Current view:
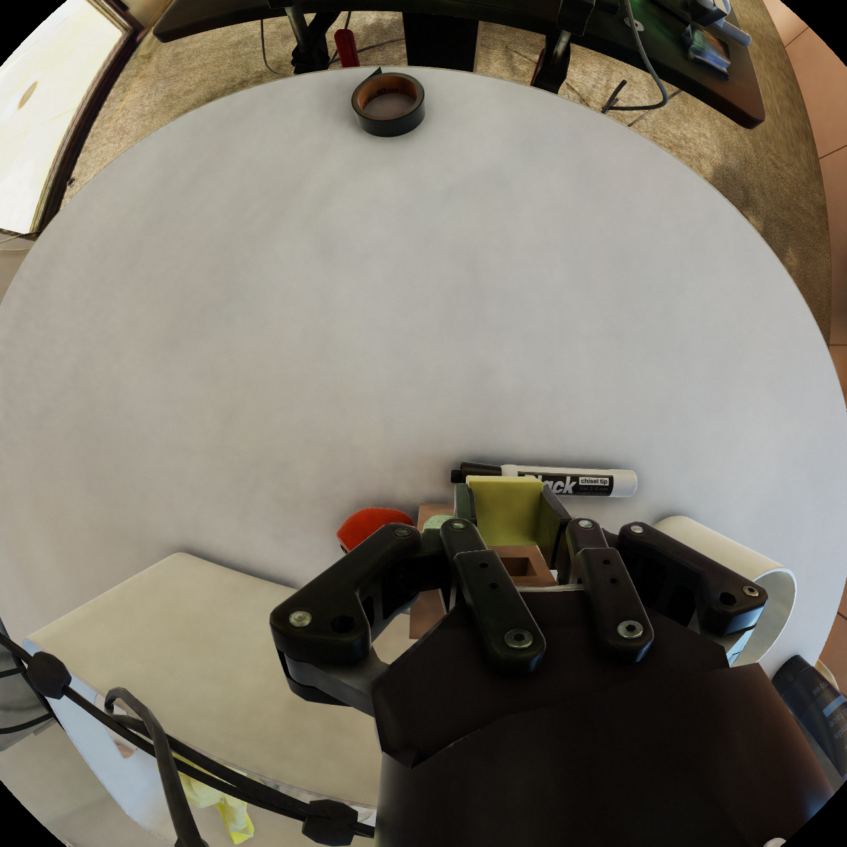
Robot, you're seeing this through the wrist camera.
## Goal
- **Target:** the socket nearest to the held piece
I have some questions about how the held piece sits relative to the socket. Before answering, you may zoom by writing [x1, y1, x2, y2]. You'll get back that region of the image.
[450, 480, 590, 620]
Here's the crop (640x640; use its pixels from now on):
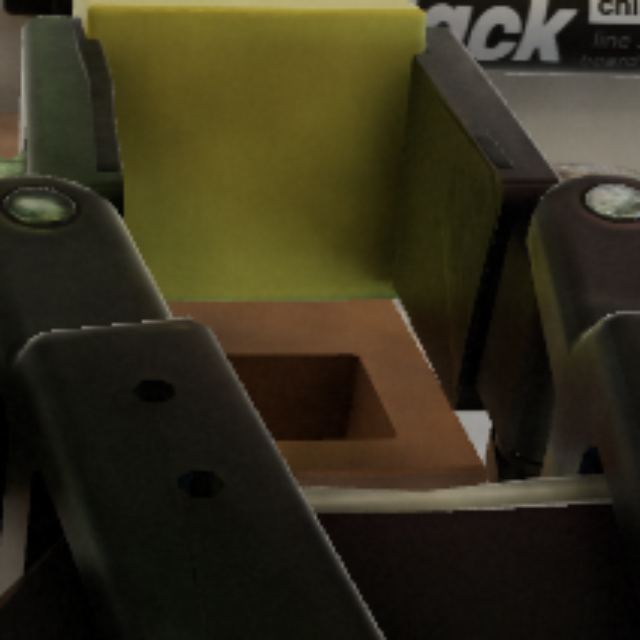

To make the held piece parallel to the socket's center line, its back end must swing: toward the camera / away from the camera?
toward

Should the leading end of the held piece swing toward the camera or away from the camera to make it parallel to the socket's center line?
away

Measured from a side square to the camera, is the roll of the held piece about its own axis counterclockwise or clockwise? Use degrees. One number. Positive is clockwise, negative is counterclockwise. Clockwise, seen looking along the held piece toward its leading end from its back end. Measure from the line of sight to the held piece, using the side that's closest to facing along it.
-10.9

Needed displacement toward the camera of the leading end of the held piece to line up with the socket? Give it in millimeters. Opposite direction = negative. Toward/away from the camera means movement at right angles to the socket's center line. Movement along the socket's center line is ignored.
+5.7

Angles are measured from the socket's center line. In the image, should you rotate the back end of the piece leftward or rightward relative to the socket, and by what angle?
Rightward, 2.4°

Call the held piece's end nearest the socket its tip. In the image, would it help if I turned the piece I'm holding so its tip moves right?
No

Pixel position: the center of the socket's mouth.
(212, 395)

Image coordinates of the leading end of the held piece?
(227, 277)

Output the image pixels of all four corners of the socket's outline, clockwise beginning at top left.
(35, 350), (358, 354), (399, 438), (46, 438)

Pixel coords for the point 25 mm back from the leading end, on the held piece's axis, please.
(244, 29)

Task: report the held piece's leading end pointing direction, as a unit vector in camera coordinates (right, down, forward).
[-0.03, 1.00, 0.02]

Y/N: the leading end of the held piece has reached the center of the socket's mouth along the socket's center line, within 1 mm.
no

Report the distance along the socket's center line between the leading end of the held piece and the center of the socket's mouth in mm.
10.4 mm

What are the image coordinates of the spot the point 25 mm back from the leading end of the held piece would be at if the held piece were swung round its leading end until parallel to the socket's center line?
(254, 37)

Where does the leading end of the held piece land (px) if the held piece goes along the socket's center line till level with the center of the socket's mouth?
(215, 369)
